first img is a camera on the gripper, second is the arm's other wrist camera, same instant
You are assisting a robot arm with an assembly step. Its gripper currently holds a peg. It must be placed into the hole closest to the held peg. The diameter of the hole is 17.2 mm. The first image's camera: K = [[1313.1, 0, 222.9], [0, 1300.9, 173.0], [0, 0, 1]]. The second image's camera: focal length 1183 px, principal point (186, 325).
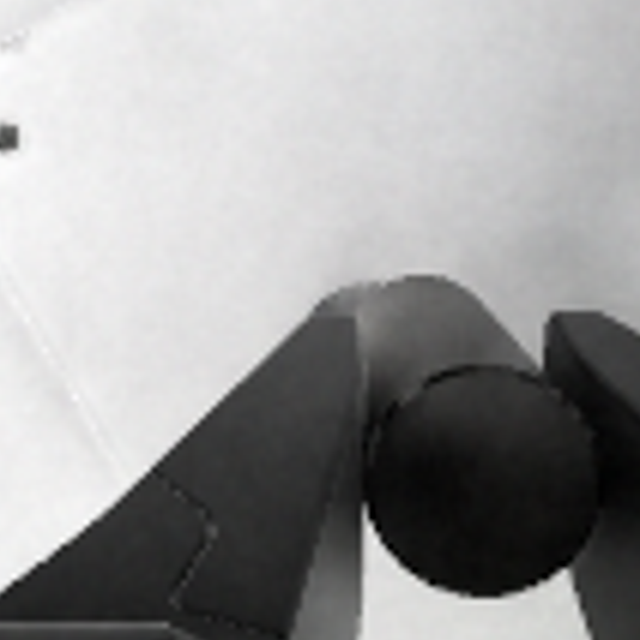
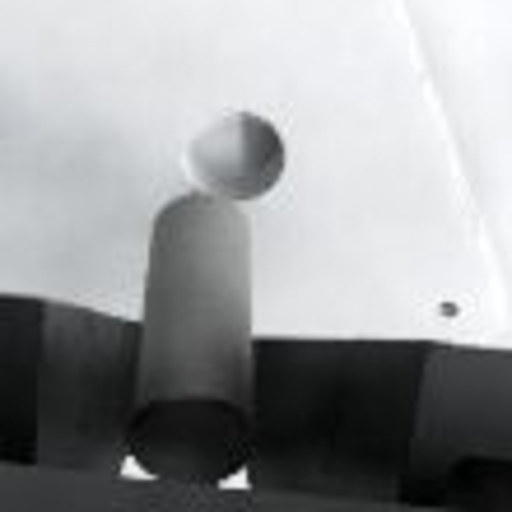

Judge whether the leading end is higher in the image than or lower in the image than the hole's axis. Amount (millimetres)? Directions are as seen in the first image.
4.2 mm higher
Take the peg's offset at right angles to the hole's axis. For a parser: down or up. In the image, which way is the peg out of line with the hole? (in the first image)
up
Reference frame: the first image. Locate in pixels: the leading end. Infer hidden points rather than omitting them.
(421, 349)
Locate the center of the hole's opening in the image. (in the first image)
(370, 355)
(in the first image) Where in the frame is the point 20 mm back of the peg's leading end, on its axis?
(440, 390)
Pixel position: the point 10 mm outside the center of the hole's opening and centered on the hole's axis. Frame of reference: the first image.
(373, 372)
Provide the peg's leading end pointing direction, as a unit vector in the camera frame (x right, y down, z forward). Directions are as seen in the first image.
[0.07, -0.05, 1.00]
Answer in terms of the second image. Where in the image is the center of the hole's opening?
(233, 158)
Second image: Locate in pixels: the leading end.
(201, 234)
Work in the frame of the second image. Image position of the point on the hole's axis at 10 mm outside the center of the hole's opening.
(234, 188)
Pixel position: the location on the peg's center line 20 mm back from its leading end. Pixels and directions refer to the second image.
(197, 308)
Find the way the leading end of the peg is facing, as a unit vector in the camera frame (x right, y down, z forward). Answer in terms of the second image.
[0.04, -0.60, 0.80]
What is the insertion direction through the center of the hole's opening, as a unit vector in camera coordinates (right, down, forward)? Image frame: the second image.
[0.02, -0.60, 0.80]
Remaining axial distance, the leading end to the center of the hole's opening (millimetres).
18.5 mm
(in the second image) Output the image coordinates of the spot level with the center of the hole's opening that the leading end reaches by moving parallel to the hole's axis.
(202, 176)
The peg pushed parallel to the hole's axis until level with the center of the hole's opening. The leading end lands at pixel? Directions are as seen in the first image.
(410, 321)
